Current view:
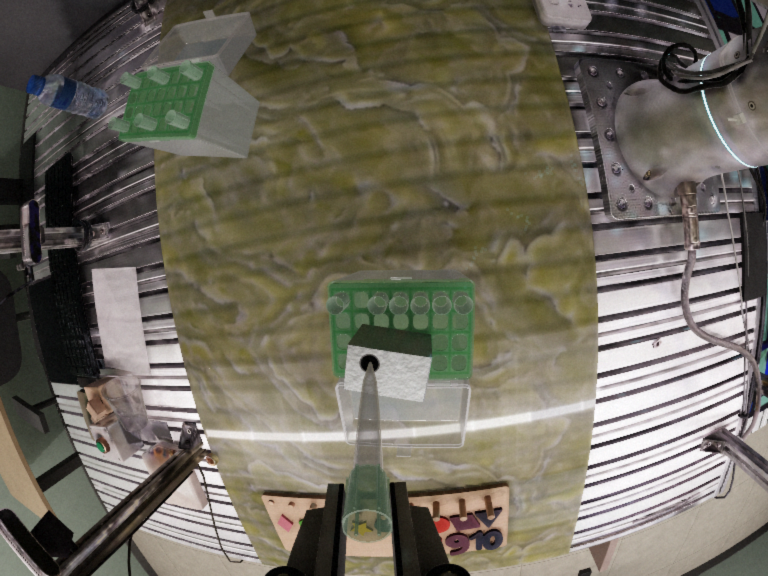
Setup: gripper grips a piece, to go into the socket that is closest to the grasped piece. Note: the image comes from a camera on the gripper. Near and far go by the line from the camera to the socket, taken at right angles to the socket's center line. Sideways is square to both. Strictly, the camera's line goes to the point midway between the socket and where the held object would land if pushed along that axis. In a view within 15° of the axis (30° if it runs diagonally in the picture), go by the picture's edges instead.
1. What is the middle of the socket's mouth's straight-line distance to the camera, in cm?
24.1 cm
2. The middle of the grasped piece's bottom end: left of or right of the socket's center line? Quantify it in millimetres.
right, 0.3 mm
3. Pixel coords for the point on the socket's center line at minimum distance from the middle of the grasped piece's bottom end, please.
(369, 364)
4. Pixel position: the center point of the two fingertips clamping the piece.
(368, 502)
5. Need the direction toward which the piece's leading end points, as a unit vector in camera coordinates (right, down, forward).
[-0.03, -0.11, 0.99]
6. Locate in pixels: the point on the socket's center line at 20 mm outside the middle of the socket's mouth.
(364, 374)
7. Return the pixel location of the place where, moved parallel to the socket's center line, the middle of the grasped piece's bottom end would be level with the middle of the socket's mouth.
(370, 361)
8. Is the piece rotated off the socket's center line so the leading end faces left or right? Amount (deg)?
left, 7 deg
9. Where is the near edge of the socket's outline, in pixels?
(373, 355)
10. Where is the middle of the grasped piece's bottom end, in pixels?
(370, 362)
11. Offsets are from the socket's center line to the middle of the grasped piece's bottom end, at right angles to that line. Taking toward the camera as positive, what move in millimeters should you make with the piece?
-1.7 mm
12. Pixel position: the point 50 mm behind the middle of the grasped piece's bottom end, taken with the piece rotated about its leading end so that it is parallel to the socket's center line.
(356, 394)
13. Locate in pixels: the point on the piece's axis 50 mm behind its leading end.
(369, 392)
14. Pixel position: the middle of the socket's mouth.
(369, 363)
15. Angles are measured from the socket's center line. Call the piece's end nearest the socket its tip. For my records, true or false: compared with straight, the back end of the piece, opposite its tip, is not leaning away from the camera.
True
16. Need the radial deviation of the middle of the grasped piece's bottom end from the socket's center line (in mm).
1.8 mm
